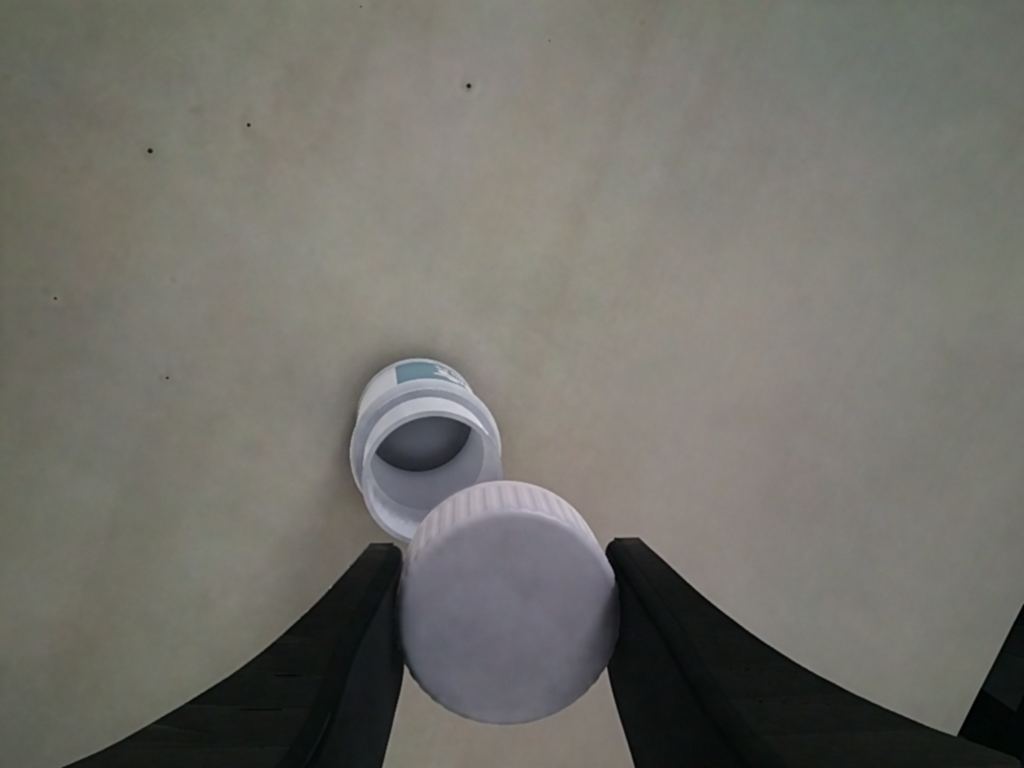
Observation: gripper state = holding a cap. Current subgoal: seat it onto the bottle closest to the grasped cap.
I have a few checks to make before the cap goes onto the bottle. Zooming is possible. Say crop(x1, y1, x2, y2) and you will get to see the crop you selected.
crop(250, 338, 680, 768)
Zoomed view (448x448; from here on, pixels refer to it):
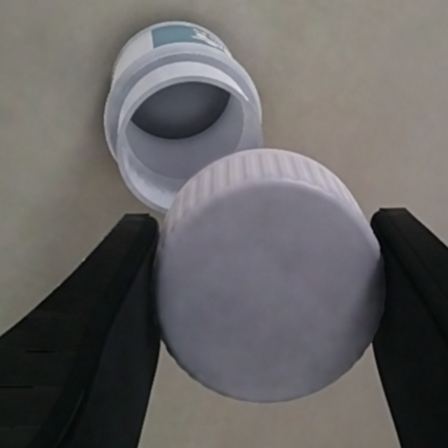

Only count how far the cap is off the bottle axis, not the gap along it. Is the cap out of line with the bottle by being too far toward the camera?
No

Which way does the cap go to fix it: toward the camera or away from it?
Toward the camera, 12 mm.
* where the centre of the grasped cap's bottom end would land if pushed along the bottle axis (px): [239, 188]
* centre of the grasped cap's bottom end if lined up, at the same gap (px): [204, 199]
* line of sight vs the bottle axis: 17 deg
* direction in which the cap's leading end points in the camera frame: [-0.07, -0.08, 0.99]

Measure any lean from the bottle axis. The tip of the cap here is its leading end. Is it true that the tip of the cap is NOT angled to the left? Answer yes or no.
yes

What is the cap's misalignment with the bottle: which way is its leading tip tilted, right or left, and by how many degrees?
Right, 5 degrees

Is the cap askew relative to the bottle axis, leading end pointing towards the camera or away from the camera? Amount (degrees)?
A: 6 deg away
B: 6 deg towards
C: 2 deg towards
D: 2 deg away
A

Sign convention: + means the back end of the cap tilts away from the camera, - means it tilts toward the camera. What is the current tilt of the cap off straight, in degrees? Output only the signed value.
-6
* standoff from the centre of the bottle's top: 30 mm
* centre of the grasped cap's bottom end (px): [263, 248]
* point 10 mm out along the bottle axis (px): [195, 162]
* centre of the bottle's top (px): [191, 147]
